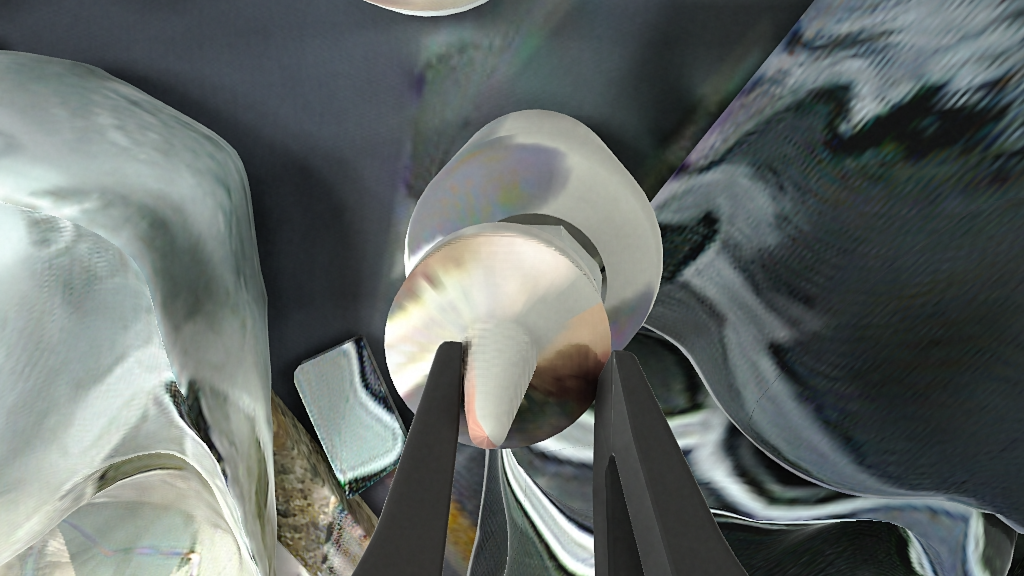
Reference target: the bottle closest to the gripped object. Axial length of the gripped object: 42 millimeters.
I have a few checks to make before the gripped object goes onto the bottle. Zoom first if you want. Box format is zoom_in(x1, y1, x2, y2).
zoom_in(300, 150, 710, 560)
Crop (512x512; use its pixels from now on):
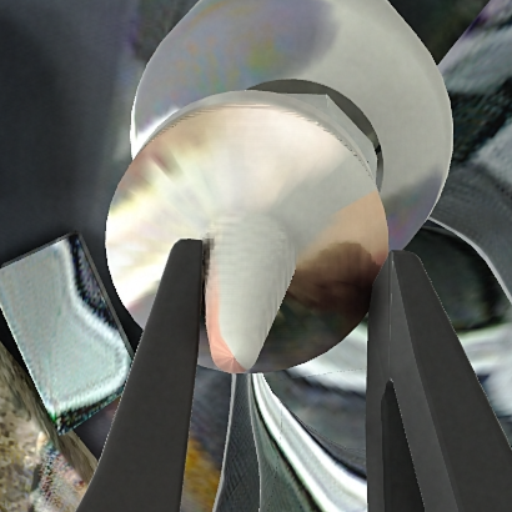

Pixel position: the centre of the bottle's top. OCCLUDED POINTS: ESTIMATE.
(289, 190)

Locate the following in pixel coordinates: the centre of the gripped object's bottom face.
(250, 214)

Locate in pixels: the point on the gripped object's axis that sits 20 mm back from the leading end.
(244, 269)

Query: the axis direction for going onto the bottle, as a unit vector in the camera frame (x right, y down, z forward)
[0.03, -0.31, 0.95]

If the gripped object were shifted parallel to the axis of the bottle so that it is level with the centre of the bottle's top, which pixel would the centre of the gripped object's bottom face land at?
(256, 165)

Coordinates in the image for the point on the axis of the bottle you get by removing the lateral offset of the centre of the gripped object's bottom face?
(288, 243)

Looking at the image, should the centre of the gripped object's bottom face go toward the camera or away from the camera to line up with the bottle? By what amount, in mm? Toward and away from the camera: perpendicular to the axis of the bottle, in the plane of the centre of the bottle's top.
4.1 mm away

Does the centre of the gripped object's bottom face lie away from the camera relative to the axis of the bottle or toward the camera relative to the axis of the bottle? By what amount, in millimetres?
4.1 mm toward

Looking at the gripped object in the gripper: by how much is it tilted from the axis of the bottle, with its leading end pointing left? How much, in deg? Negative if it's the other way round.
0

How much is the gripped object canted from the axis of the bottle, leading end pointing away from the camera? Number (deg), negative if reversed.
+1
